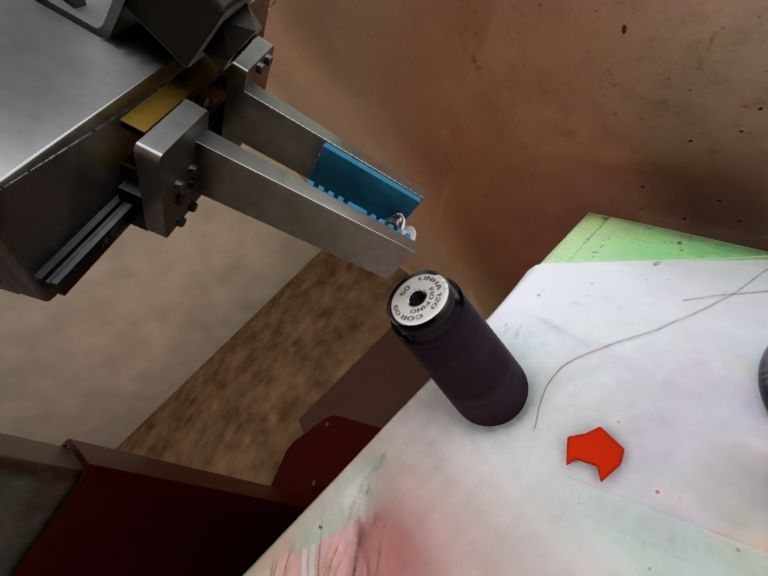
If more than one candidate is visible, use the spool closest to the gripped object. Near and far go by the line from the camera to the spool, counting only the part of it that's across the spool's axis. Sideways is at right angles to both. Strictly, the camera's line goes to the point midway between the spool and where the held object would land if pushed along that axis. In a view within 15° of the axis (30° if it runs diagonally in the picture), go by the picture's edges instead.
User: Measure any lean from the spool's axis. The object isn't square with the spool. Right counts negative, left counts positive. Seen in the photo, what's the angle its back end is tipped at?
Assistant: 10°

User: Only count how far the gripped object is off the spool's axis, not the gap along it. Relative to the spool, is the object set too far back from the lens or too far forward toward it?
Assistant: Too far back from the lens, 18.0 mm.

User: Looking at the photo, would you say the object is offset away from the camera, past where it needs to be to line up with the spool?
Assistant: Yes

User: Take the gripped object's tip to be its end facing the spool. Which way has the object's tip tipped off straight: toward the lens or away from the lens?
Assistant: Toward the lens, by 7°.

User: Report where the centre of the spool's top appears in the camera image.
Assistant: (416, 297)

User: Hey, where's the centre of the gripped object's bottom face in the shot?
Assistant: (398, 245)

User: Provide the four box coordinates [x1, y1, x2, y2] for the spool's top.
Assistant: [386, 270, 449, 327]

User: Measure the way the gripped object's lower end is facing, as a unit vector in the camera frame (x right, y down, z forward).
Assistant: [0.68, 0.53, 0.51]

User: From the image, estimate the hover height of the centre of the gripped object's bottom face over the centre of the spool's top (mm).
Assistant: 16.5 mm

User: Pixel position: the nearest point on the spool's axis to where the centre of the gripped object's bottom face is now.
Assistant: (399, 275)

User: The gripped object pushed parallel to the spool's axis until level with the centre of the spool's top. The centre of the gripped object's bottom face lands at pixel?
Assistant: (415, 266)
